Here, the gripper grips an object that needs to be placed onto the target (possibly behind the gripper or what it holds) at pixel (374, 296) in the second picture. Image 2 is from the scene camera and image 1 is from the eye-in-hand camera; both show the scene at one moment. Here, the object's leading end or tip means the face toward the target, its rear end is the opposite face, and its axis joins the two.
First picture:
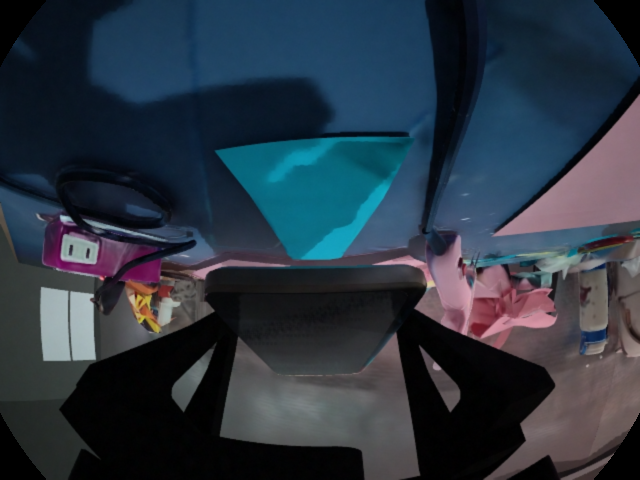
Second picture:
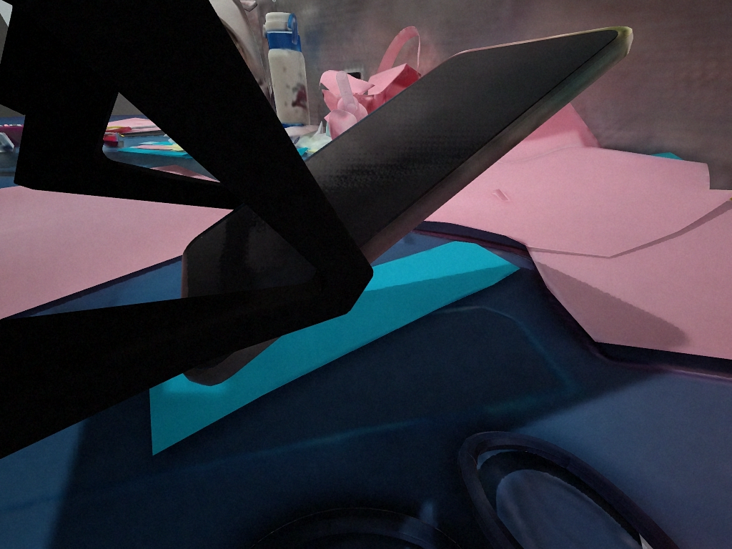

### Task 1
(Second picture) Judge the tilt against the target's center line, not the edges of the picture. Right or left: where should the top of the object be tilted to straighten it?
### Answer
right
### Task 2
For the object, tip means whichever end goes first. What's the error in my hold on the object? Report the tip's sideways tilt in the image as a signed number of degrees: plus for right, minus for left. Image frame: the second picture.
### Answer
22°
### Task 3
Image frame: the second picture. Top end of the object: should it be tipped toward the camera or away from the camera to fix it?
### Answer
away
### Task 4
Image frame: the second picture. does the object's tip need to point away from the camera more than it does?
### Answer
no
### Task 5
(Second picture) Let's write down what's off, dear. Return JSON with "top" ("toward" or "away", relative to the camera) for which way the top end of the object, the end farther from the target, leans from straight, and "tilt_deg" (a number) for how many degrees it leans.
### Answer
{"top": "toward", "tilt_deg": 16}
